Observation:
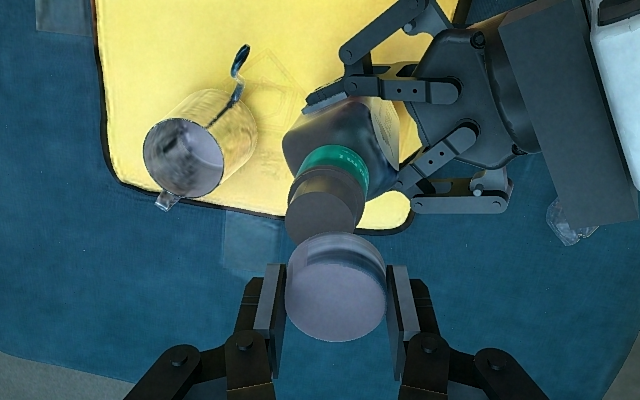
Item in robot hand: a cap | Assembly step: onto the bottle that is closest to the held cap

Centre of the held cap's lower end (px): [336, 271]
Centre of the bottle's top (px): [319, 224]
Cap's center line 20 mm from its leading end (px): [335, 305]
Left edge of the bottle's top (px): [285, 214]
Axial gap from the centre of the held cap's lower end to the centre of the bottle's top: 27 mm
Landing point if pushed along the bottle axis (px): [343, 239]

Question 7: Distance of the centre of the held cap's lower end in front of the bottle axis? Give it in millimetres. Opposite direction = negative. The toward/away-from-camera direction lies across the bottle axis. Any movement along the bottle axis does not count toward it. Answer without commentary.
-4

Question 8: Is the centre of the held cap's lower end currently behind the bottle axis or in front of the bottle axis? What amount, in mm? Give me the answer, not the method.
Behind, 4 mm

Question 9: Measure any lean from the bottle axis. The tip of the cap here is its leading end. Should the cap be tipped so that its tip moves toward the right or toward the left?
Its tip should move toward the right.

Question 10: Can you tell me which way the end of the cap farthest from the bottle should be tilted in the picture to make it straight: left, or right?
Left

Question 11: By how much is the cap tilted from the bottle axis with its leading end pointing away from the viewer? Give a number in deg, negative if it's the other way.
-2
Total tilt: 8°
